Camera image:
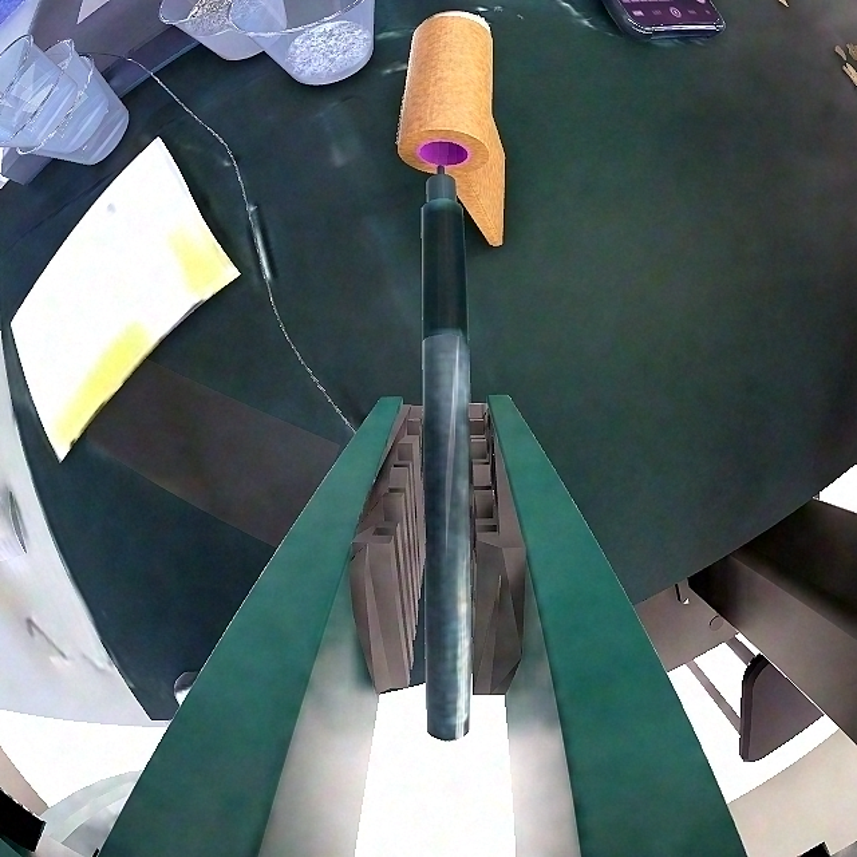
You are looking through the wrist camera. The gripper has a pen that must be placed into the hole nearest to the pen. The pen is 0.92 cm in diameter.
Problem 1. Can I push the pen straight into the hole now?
Not yet. Tilt the pen's rear end 5° left and 12° farther from the camera, pivoting on its leading end. Then push it straight in.
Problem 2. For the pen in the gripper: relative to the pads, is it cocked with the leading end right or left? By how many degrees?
0°
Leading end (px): (440, 165)
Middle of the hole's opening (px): (443, 153)
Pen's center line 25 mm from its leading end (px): (443, 252)
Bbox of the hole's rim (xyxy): [419, 141, 468, 165]
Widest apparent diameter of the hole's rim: 49 px
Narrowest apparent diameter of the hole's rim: 24 px
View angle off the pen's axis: 48°
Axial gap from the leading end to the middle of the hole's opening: 4 mm
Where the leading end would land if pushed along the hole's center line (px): (441, 153)
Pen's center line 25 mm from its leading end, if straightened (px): (433, 261)
